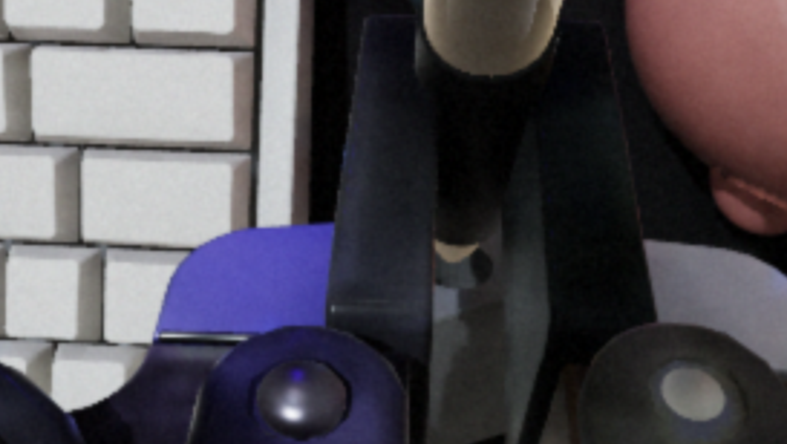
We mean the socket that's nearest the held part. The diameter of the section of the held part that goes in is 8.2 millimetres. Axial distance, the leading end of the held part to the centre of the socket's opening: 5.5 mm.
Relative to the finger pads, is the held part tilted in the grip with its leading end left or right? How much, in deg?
0°
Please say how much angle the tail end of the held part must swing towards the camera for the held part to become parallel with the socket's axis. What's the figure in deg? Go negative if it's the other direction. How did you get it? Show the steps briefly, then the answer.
If it were straight, the held part would be seen about 52° from end-on
It's seen about 18° from end-on
Its tail end leans 52 - 18 = 34° towards the camera, so its leading end points away from the camera
Answer: -34
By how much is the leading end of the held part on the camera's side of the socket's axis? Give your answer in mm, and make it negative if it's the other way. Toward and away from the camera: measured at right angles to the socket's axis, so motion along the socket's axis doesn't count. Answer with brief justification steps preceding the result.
Leading end at (452, 249), socket at (456, 264)
Gap along the axis ≈ 5.5 mm
Pushed straight in, it lands at (449, 279)
Its miss has a component of 15.2 px towards the camera
Scale that way ≈ 4.4 px/mm
Offset = 15.2 / 4.4 = 3.5 mm
Answer: 3.5
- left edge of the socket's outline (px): (419, 261)
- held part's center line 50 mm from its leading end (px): (483, 55)
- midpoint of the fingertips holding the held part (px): (470, 105)
